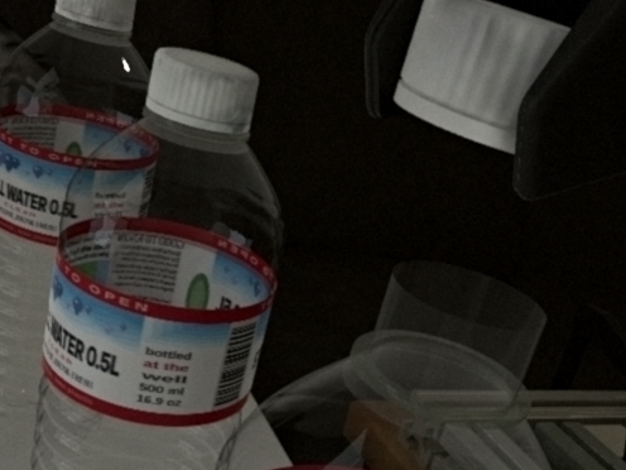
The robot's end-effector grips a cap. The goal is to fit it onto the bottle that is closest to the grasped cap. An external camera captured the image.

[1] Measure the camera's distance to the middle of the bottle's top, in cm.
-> 14.5 cm
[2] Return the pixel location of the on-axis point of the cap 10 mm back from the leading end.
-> [522, 54]
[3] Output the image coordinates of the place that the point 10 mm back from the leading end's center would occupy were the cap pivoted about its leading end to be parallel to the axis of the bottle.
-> [521, 53]
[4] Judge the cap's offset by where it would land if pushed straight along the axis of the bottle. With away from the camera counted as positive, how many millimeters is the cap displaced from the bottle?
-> -7 mm
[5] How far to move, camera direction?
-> 7 mm away from the camera.
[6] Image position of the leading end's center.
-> [495, 130]
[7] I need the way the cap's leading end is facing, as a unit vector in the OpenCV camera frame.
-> [-0.28, 0.86, 0.43]
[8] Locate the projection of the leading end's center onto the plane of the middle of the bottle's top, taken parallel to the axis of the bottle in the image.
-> [410, 378]
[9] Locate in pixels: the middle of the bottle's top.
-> [442, 371]
